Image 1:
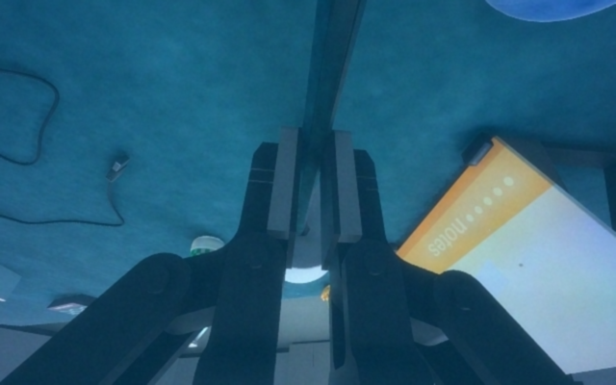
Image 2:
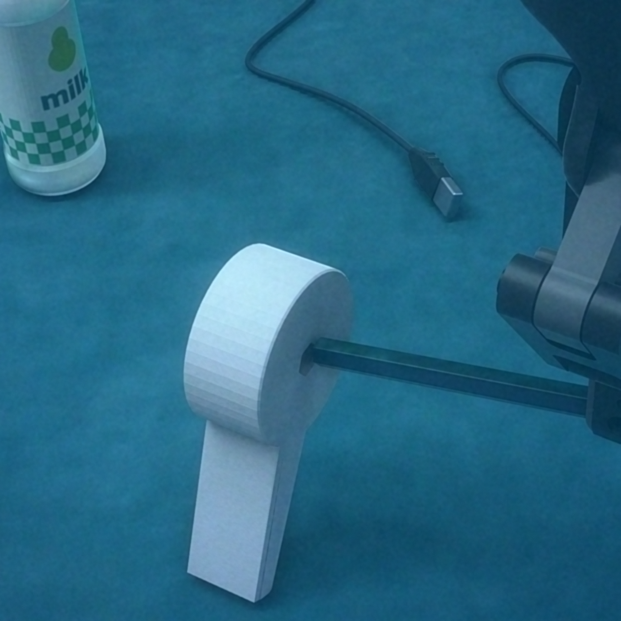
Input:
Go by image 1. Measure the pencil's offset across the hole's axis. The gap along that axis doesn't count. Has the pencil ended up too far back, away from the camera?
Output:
No
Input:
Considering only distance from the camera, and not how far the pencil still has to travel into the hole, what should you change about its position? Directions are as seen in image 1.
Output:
Move it farther from the camera
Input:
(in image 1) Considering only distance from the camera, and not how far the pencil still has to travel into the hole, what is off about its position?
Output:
It is too close to the camera
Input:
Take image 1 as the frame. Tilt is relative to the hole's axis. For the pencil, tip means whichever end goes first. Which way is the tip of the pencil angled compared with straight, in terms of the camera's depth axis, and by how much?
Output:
Away from the camera, 13.0°
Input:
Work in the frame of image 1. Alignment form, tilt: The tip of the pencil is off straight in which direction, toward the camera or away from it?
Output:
The tip is off straight by 13.0° away from the camera.
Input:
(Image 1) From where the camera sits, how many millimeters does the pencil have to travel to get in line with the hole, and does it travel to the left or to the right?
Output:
2.5 mm, to the right
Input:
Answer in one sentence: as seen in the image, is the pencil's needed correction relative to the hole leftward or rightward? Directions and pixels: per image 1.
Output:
Its needed correction is rightward.
